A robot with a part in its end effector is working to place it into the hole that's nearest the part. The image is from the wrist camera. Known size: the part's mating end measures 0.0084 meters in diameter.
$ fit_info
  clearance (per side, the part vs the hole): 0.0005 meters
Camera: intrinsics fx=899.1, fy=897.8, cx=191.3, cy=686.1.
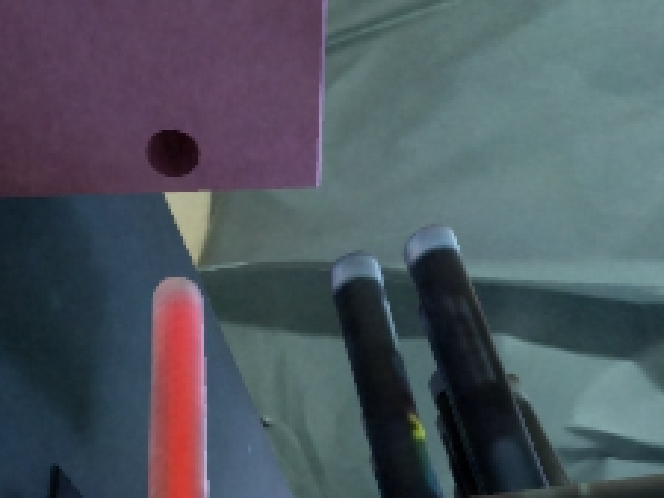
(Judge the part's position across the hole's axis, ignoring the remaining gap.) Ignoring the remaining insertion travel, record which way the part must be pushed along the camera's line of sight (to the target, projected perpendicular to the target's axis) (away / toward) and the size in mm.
Away, 2.8 mm
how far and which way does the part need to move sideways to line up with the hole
2.9 mm left
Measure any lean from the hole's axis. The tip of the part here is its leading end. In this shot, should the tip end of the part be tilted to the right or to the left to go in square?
It should be tilted to the right.
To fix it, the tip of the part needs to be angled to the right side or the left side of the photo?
It needs to be angled to the right side.
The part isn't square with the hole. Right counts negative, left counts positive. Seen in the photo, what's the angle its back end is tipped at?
-4°
